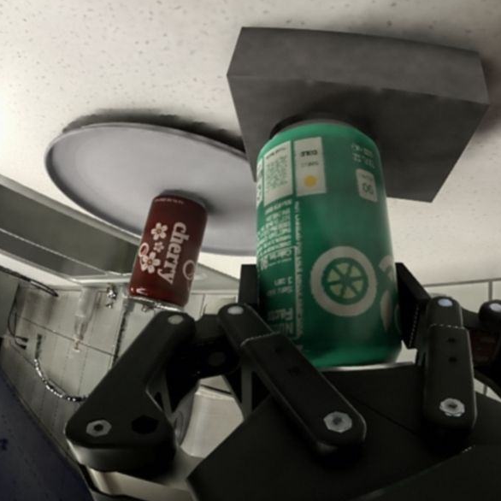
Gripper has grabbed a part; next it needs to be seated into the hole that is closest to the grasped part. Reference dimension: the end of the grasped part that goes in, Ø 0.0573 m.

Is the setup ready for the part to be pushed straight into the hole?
No. Tilt the part's back end 10° to the left, pivoting on its leading end. Move the part 3.7 mm to the right and 12.7 mm further from the camera. Then push it straight in.
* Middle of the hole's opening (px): (324, 147)
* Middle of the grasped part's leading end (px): (317, 147)
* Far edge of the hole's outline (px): (321, 174)
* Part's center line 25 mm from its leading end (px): (320, 194)
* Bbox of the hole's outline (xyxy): [269, 112, 380, 175]
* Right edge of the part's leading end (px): (365, 147)
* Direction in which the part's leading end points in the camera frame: [0.01, -0.91, 0.41]
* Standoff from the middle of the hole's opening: 9.0 mm
